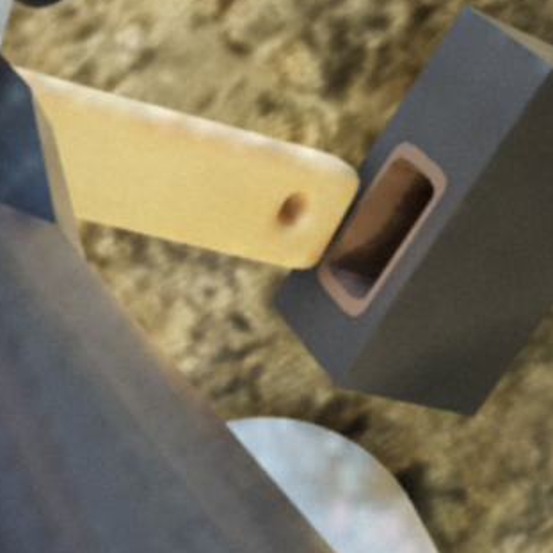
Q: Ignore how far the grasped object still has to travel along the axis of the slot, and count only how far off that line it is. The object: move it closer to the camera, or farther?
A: Closer
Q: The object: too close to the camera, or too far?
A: Too far
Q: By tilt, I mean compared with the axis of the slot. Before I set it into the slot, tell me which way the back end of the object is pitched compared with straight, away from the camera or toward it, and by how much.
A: Toward the camera by 8°
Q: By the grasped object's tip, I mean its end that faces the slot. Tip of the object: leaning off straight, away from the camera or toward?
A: Away
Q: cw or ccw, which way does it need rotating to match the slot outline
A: cw
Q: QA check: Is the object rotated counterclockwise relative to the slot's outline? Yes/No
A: Yes
